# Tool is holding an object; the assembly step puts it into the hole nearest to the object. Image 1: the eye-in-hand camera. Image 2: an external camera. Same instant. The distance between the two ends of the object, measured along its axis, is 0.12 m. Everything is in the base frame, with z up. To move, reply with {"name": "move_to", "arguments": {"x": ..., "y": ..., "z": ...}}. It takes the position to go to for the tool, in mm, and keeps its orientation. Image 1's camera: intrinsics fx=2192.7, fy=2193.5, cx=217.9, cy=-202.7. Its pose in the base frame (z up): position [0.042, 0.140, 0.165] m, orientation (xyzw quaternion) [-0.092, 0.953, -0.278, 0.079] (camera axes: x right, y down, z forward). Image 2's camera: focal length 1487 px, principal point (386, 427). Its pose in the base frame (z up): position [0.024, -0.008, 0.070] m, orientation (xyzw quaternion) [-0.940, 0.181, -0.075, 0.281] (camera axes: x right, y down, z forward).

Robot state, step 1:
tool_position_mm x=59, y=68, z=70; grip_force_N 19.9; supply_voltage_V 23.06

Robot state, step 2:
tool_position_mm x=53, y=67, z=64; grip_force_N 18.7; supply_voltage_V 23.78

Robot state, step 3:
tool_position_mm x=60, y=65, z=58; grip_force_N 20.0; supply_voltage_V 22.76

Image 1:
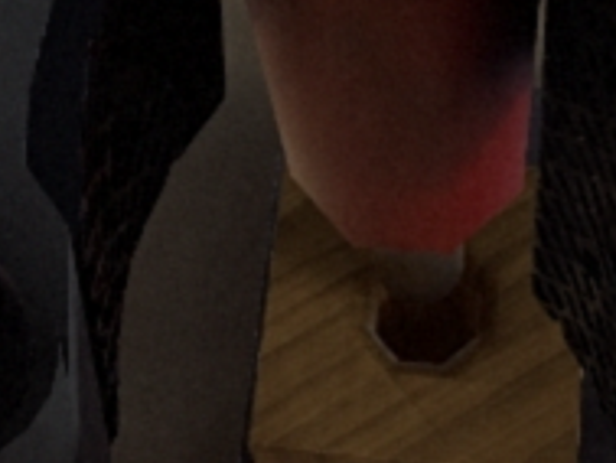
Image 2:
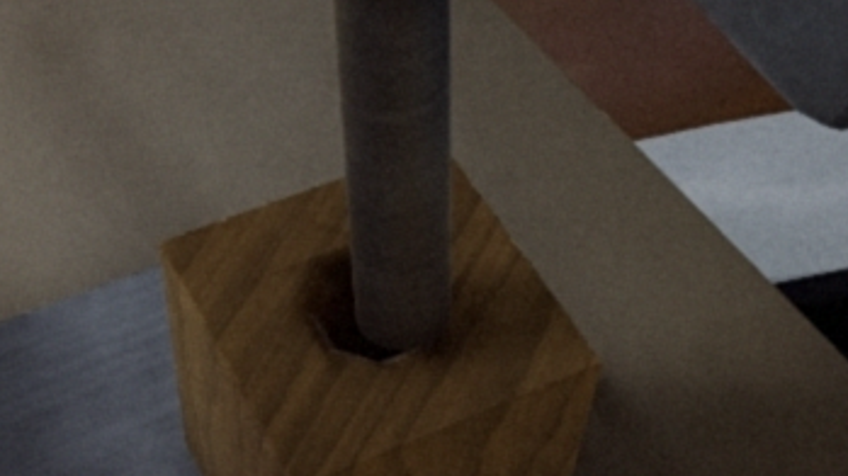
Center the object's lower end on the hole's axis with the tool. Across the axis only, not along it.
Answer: {"name": "move_to", "arguments": {"x": 59, "y": 69, "z": 58}}

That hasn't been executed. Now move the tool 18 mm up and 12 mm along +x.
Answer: {"name": "move_to", "arguments": {"x": 72, "y": 65, "z": 76}}

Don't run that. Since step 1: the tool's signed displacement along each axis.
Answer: x=1, y=-3, z=-12
